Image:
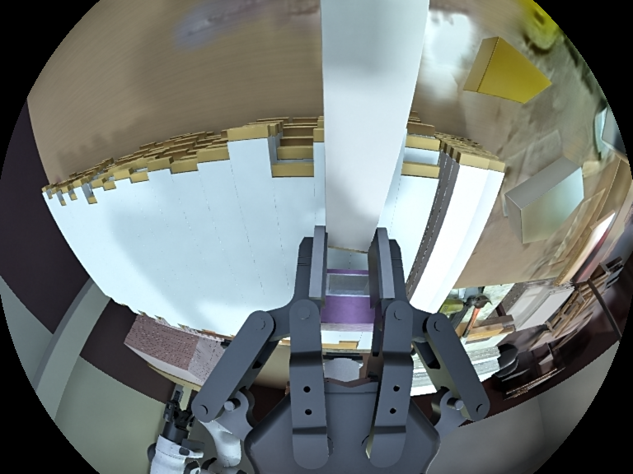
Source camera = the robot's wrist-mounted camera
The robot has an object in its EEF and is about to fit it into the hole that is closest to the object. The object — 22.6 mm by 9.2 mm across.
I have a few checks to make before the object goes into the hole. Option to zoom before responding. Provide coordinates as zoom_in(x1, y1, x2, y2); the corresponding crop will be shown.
zoom_in(250, 120, 460, 330)
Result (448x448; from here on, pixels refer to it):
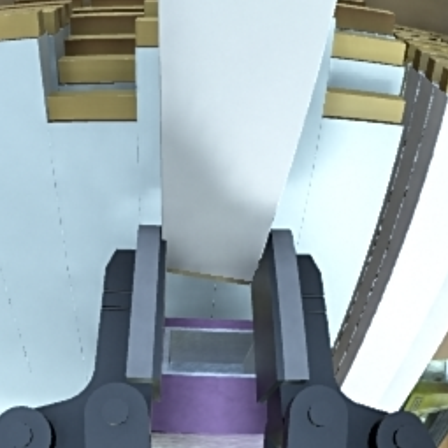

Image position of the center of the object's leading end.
(207,271)

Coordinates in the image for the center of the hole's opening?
(214,352)

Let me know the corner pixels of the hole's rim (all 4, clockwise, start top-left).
(170,329), (258,332), (259,374), (167,371)

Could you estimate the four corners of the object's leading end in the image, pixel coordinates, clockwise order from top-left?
(166,256), (251,270), (249,286), (163,272)

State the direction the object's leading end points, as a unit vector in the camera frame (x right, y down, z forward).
[0.04, 0.52, 0.85]

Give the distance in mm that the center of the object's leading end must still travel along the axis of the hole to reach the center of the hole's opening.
21.9 mm

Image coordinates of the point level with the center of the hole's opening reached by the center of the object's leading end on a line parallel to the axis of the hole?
(202,305)

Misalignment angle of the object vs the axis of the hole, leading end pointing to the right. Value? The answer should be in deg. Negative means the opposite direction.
0

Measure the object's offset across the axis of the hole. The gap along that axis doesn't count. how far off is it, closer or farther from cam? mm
farther, 13.6 mm

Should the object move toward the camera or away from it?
toward

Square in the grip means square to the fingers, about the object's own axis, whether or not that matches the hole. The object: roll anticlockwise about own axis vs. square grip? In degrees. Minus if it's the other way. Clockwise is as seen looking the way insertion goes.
-9

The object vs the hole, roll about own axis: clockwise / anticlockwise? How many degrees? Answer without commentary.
8° clockwise

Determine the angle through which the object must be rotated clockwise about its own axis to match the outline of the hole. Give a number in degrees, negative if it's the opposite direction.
-8
